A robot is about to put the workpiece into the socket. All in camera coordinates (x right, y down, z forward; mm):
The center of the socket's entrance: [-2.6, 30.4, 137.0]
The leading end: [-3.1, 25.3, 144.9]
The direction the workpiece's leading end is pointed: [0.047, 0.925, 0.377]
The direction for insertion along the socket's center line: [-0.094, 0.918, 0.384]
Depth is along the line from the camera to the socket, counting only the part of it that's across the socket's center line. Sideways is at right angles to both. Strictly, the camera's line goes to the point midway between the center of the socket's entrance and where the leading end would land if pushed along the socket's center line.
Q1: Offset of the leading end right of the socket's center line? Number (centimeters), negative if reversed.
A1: -0.1
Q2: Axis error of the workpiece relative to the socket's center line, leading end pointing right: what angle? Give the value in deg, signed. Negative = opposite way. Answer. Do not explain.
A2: 8
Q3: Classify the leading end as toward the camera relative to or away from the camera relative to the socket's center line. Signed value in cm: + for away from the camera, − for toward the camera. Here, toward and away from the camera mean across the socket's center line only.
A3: 0.9
